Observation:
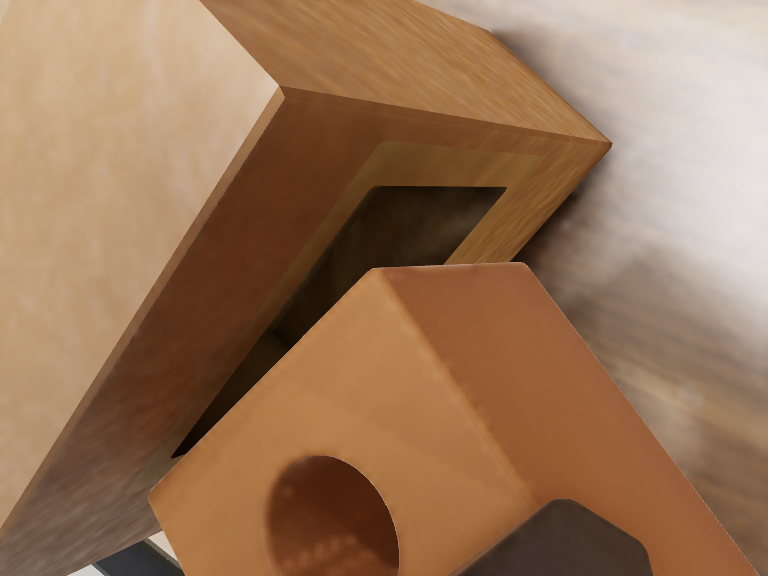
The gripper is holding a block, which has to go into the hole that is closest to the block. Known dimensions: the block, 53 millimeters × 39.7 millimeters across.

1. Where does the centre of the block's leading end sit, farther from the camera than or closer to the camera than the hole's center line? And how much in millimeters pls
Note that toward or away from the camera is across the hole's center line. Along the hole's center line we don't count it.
3.9 mm closer
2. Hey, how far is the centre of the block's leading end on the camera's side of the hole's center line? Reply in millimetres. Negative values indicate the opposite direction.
3.9
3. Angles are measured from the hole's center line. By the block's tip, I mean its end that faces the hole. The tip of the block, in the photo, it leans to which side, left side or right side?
right
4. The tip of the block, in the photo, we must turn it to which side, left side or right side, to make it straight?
left
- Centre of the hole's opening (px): (346, 317)
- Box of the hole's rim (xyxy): [168, 185, 508, 460]
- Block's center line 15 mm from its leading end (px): (392, 459)
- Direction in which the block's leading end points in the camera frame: [-0.53, -0.79, 0.32]
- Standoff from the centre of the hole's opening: 7.2 mm
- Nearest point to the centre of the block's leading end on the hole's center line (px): (374, 351)
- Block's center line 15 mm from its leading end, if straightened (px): (403, 450)
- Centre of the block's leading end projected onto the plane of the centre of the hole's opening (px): (309, 337)
